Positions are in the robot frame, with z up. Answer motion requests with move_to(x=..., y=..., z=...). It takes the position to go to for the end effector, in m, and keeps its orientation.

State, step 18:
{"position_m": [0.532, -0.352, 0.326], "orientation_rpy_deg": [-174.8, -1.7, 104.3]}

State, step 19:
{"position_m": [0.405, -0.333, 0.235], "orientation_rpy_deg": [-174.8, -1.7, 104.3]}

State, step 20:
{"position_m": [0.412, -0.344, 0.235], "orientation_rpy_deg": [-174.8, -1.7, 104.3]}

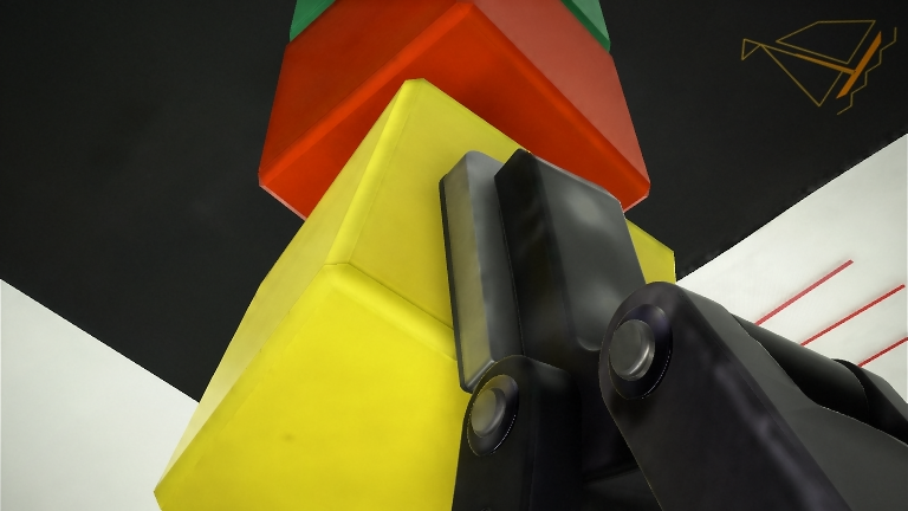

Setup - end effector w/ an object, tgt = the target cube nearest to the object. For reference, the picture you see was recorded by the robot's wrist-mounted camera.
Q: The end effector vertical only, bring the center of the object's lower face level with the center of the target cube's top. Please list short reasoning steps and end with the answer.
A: Now at [0.412, -0.344, 0.235]
Move by [0.000, 0.000, -0.018]
x: 0.412 + 0.000 = 0.412
y: -0.344 + 0.000 = -0.344
z: 0.235 - 0.018 = 0.217
Answer: move_to(x=0.412, y=-0.344, z=0.217)
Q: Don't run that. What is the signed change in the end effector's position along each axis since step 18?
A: [-0.120, 0.008, -0.091]
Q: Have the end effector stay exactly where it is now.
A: move_to(x=0.412, y=-0.344, z=0.235)
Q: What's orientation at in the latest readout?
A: [-174.8, -1.7, 104.3]
